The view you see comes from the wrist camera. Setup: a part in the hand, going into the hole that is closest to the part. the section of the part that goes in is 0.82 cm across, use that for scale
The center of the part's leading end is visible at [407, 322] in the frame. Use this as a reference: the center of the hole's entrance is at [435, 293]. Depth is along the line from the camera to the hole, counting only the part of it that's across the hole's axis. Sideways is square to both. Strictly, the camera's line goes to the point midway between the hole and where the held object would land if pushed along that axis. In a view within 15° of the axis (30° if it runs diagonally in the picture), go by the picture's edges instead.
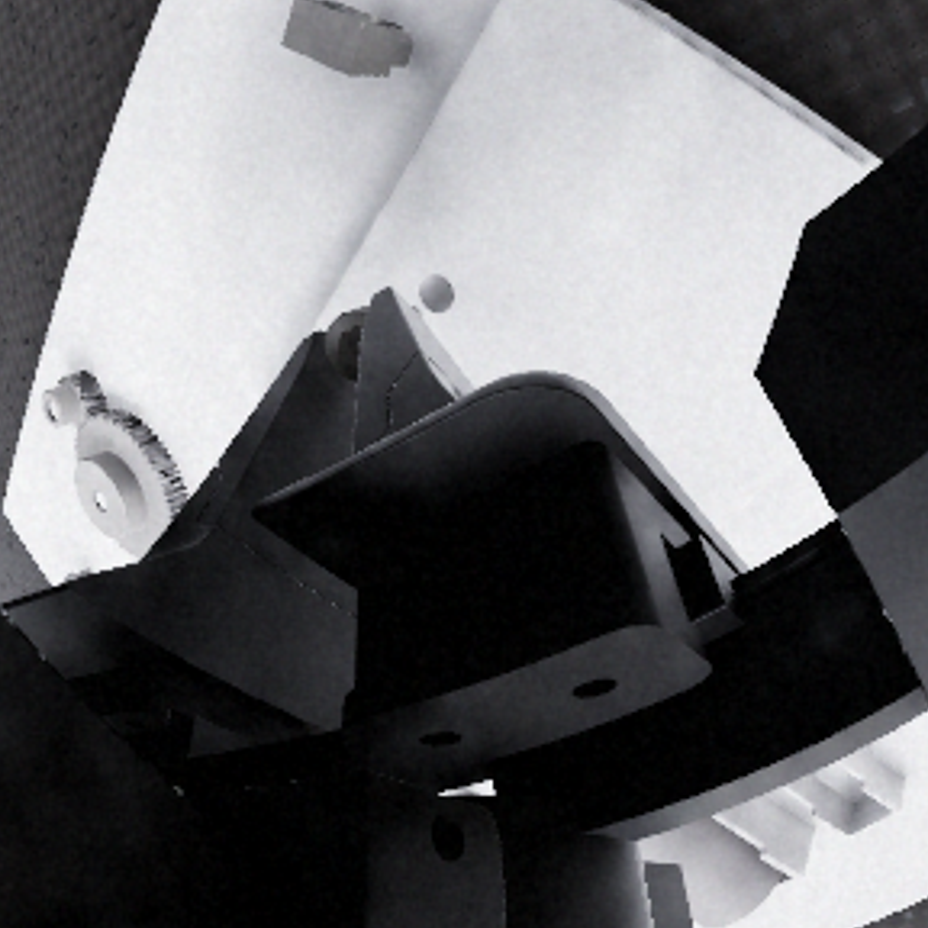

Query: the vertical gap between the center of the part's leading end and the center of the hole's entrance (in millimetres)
14.6 mm
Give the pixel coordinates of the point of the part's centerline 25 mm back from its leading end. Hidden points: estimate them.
[363, 343]
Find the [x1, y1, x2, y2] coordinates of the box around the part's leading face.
[388, 303, 425, 342]
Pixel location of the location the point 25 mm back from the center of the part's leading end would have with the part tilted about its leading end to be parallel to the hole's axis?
[333, 356]
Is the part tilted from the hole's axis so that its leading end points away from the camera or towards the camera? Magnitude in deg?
away, 16°
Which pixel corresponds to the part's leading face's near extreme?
[424, 315]
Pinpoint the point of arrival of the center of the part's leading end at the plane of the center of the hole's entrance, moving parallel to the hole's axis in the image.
[441, 306]
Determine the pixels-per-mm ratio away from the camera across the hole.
3.7
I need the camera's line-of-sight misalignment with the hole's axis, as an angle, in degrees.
33°
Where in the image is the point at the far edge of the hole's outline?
[420, 301]
